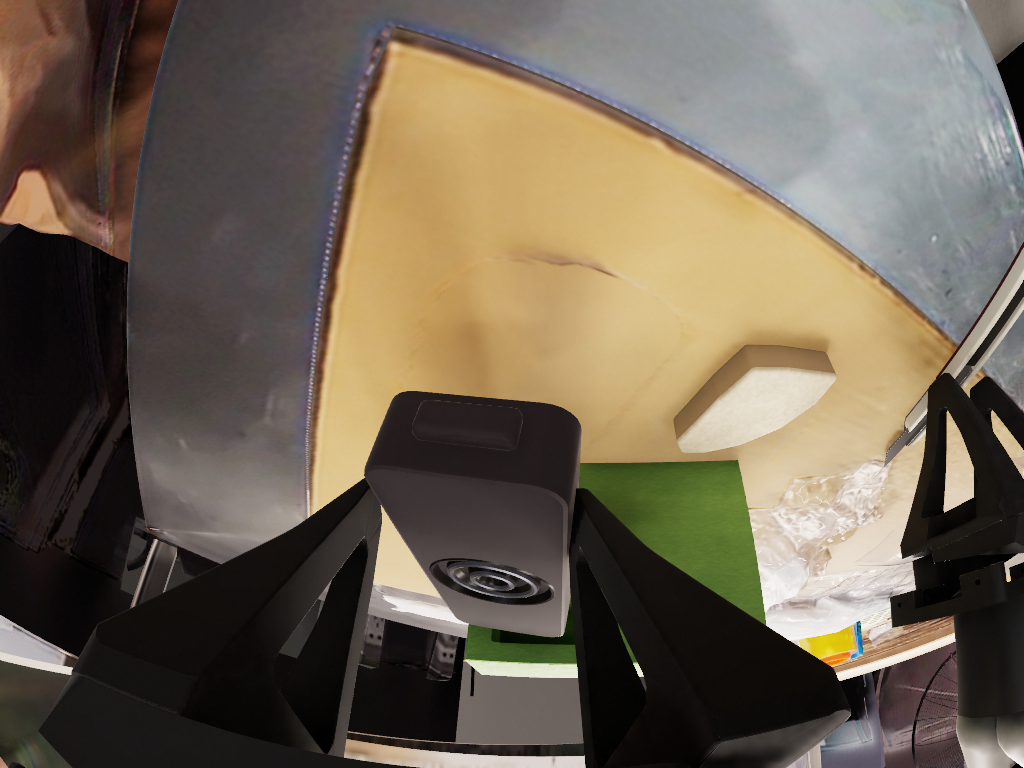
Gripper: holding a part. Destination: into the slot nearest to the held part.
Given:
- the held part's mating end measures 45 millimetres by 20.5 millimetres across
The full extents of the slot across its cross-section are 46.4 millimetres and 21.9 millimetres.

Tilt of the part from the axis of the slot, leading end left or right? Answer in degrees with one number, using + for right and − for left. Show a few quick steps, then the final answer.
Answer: Leading end at (514, 609)
50 mm back along its center line: (502, 570)
If it were straight, that would be at (503, 573)
The difference has a component of 1.7 px left
At about 3.05 px/mm, that's 1.7 / 3.05 = 0.6 mm
Its tail end leans asin(0.6 / 50) = 1° that way, so its leading end points right
Final answer: 1

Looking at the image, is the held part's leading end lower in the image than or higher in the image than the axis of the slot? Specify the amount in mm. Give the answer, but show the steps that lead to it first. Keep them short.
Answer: Leading end at (514, 609), slot at (547, 619)
Gap along the axis ≈ 3.7 mm
Pushed straight in, it lands at (515, 611)
Its miss has a component of 8.6 px up in the image
Scale that way ≈ 2.23 px/mm
Offset = 8.6 / 2.23 = 3.9 mm
Final answer: Higher, 3.9 mm

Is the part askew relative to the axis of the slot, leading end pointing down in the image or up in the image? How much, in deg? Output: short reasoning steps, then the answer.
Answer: Leading end at (514, 609)
50 mm back along its center line: (502, 570)
If it were straight, that would be at (503, 573)
The difference has a component of 2.9 px up in the image
At about 2.83 px/mm, that's 2.9 / 2.83 = 1.0 mm
Its tail end leans asin(1.0 / 50) = 1° that way, so its leading end points down in the image
Final answer: Down, 1°

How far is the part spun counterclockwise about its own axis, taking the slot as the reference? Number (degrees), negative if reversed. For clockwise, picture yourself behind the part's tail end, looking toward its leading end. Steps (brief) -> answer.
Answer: Across its leading end, its midline runs from (471, 602) to (559, 616)
Matched to the slot, that would run from (470, 607) to (559, 610)
So it's rolled about 7° clockwise
Final answer: -7

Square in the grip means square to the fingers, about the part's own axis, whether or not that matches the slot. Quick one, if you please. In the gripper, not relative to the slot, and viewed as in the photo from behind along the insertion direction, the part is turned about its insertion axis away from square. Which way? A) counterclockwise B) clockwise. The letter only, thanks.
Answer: B

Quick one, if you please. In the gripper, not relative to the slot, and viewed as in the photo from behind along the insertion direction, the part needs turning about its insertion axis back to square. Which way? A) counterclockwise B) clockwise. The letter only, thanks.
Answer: A

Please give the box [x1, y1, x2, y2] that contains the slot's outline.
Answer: [490, 593, 602, 644]

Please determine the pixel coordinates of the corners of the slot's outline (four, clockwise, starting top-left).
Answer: (494, 593), (601, 595), (602, 644), (490, 642)

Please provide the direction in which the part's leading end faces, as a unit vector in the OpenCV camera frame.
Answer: [0.09, 0.66, 0.74]

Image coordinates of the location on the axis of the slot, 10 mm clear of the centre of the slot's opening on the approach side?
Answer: (546, 614)

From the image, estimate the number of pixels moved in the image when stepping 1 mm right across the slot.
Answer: 2.4
